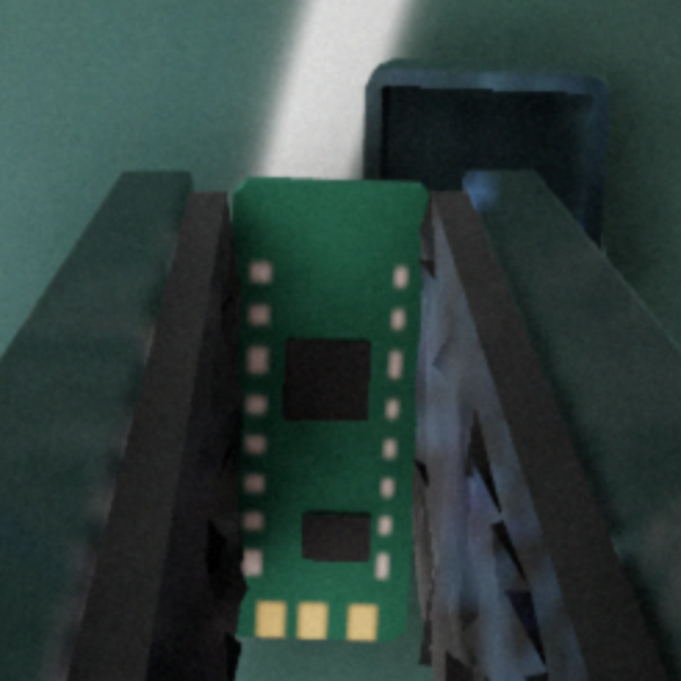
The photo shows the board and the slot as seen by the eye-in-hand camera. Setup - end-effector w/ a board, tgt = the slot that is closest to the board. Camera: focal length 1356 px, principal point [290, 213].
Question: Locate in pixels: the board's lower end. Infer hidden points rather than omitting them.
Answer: [323, 415]
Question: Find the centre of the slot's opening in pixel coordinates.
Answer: [476, 323]
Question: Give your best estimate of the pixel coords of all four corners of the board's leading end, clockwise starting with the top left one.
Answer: [234, 175], [434, 181], [403, 629], [224, 624]
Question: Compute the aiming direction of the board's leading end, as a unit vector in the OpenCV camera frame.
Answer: [0.00, -0.30, 0.95]
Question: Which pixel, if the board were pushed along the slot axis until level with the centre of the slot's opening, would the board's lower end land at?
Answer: [361, 338]
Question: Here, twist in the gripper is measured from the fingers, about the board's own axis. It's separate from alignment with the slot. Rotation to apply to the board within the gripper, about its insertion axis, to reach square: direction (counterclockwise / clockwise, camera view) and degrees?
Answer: counterclockwise, 2°
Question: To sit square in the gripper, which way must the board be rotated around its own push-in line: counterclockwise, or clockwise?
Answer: It must be rotated counterclockwise, by 2 degrees.
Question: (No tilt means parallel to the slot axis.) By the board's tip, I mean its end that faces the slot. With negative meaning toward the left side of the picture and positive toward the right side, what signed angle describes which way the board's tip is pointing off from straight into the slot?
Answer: -13°
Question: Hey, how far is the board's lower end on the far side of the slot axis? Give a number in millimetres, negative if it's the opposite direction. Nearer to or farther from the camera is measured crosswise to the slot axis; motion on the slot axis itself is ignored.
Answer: 4.0
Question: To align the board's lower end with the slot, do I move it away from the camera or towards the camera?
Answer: towards
